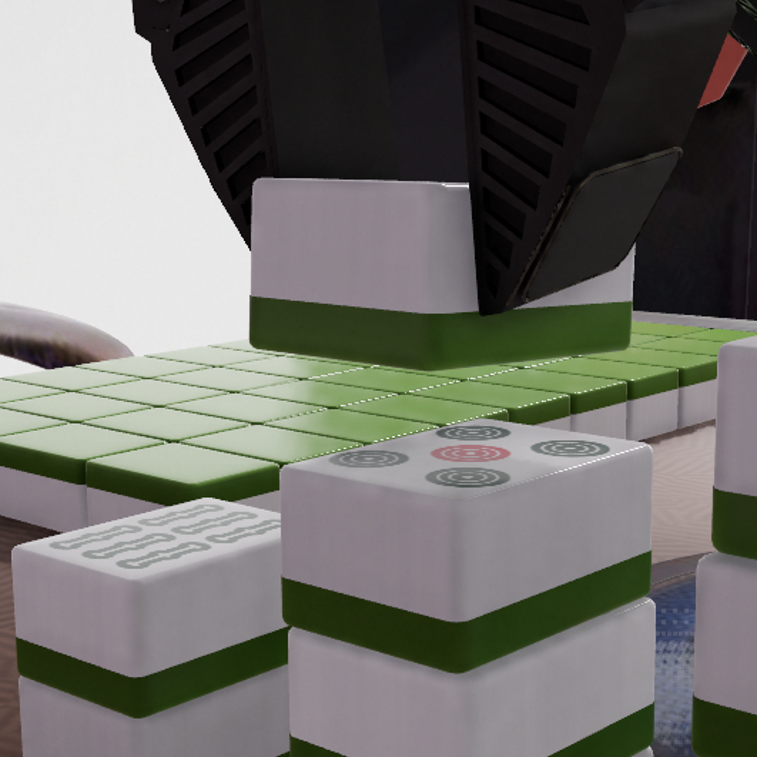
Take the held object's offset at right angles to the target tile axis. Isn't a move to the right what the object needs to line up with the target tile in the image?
Yes

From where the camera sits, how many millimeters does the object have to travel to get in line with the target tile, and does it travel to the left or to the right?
4 mm, to the right

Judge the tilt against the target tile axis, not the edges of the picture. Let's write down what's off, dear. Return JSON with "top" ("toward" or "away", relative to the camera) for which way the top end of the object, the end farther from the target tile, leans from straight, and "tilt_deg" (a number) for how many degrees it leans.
{"top": "away", "tilt_deg": 3}

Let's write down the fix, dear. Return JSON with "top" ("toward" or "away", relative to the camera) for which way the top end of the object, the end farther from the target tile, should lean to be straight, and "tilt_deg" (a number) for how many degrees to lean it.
{"top": "toward", "tilt_deg": 3}

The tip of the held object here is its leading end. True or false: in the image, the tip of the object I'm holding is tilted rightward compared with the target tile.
False
